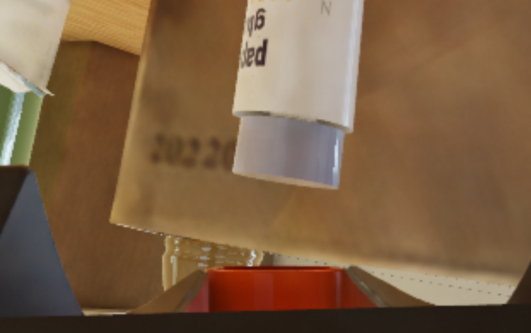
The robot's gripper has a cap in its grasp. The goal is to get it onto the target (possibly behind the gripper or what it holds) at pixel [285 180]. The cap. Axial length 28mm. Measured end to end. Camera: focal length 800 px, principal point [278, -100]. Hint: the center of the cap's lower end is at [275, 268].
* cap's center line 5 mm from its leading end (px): [275, 297]
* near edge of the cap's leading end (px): [275, 271]
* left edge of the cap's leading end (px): [205, 268]
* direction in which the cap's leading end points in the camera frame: [0.00, -0.92, 0.38]
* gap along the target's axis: 16.2 mm
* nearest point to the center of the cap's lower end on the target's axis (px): [273, 266]
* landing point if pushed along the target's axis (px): [287, 179]
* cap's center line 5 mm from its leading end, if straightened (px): [271, 296]
